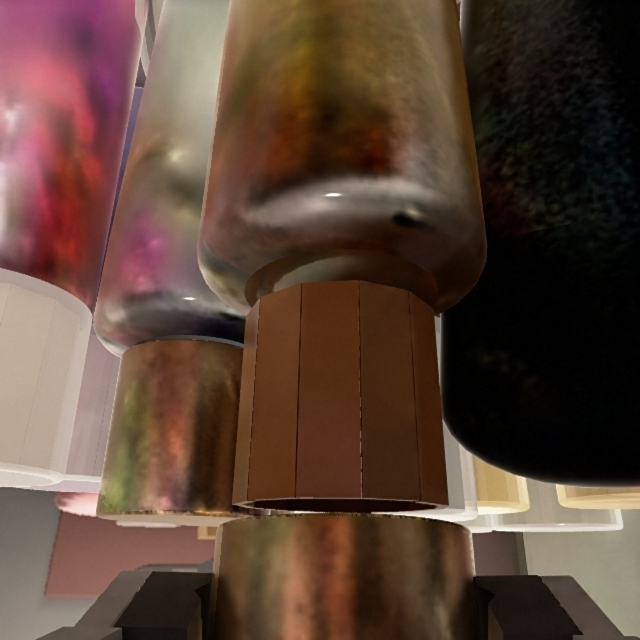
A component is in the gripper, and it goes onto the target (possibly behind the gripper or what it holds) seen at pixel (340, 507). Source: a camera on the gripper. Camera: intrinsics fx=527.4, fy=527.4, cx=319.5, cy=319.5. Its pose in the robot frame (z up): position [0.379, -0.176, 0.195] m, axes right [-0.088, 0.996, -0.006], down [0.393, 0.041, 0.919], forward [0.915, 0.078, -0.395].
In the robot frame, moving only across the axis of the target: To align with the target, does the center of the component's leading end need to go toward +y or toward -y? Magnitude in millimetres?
-y, 1 mm
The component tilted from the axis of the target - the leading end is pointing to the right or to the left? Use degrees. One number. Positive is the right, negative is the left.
+0.3
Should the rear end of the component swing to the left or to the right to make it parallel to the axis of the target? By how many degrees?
right, 0.3 degrees
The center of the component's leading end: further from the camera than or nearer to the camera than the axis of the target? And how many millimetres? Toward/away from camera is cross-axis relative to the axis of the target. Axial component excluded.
Unclear from this view: probably between 5 mm nearer and 6 mm further. I'd look again from closer, or from another side.
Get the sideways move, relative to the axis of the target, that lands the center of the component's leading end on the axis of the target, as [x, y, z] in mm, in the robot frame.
[-1.7, -0.5, 0.0]
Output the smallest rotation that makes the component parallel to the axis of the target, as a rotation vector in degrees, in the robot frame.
[-1, 5, 0]
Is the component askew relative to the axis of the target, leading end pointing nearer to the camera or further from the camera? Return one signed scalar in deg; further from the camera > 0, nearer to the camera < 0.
+5.3
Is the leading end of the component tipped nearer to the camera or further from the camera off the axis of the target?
further
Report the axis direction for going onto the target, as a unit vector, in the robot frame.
[0.00, 0.00, -1.00]
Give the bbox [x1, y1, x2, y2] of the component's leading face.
[216, 511, 470, 544]
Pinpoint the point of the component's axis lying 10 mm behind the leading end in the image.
(343,602)
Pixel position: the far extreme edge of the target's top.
(340,513)
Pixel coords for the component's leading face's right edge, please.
(468,533)
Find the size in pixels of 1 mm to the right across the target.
6.2
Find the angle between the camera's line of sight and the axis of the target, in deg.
86.3 degrees
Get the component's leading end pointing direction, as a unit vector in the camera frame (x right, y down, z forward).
[0.02, -0.88, 0.48]
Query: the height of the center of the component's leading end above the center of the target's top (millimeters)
4 mm
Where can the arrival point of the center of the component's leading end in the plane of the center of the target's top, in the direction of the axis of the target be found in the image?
(342,508)
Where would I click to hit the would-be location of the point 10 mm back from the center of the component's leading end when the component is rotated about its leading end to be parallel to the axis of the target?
(343,601)
